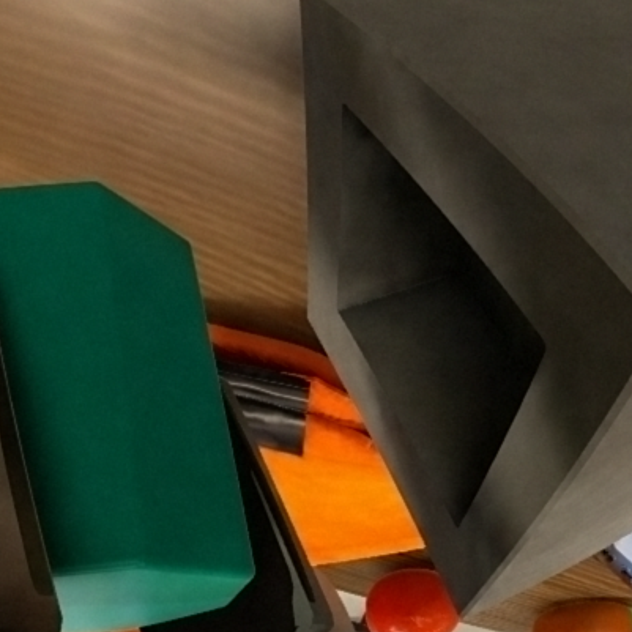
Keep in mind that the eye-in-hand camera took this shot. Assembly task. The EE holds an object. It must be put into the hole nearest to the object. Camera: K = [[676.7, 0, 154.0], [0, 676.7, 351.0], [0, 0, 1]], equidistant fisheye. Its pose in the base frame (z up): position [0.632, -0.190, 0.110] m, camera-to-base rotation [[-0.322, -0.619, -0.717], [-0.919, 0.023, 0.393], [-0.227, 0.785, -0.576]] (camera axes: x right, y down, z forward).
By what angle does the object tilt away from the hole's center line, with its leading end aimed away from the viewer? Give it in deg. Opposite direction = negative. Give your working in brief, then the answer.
If it were straight, the object would be seen about 85° from end-on
It's seen about 79° from end-on
Its tail end leans 85 - 79 = 6° toward the viewer, so its leading end points away from the viewer
Answer: +6
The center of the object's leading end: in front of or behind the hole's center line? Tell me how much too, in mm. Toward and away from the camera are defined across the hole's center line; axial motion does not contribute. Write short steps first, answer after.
Leading end at [211, 419], hole at [410, 321]
Gap along the axis ≈ 26.6 mm
Pushed straight in, it lands at [420, 349]
Its miss has a component of 0.5 px toward the viewer
Scale that way ≈ 3.22 px/mm
Offset = 0.5 / 3.22 = 0.2 mm
Answer: 0.2 mm in front
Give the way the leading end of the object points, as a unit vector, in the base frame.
[-0.36, -0.86, -0.35]
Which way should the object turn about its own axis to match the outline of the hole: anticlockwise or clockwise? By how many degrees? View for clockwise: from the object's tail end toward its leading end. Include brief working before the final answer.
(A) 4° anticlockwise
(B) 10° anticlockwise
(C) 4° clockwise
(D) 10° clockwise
Across its leading end, its midline runs from [184, 278] to [242, 593]
Matched to the hole, that would run from [182, 295] to [247, 584]
So it's rolled about 10° clockwise
Answer: B
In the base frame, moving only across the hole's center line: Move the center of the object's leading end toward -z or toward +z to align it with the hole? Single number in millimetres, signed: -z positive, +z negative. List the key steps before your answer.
Move toward the bottom of the picture ≈ -3.6 mm, along [-0.61, -0.29, 0.73]
Move away from the viewer ≈ 0.2 mm, along [-0.78, 0.39, -0.49]
z: -3.6 × 0.73 + 0.2 × -0.49 = -2.7 mm
Answer: +2.7
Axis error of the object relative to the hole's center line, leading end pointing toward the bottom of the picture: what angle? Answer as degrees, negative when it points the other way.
+12
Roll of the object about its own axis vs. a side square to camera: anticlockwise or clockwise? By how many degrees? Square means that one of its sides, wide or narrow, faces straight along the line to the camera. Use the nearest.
24° anticlockwise
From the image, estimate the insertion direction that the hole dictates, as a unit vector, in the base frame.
[-0.15, -0.87, -0.47]
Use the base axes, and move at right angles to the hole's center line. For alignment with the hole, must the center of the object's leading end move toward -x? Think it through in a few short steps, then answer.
Move toward the bottom of the picture ≈ -3.6 mm, along [-0.61, -0.29, 0.73]
Move away from the viewer ≈ 0.2 mm, along [-0.78, 0.39, -0.49]
x: -3.6 × -0.61 + 0.2 × -0.78 = 2.0 mm
Answer: no
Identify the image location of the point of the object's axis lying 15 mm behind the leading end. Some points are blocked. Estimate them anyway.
[78, 432]
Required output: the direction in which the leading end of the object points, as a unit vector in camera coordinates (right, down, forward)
[0.99, -0.08, 0.12]
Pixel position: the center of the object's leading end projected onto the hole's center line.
[201, 389]
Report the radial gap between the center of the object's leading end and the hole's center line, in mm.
3.6
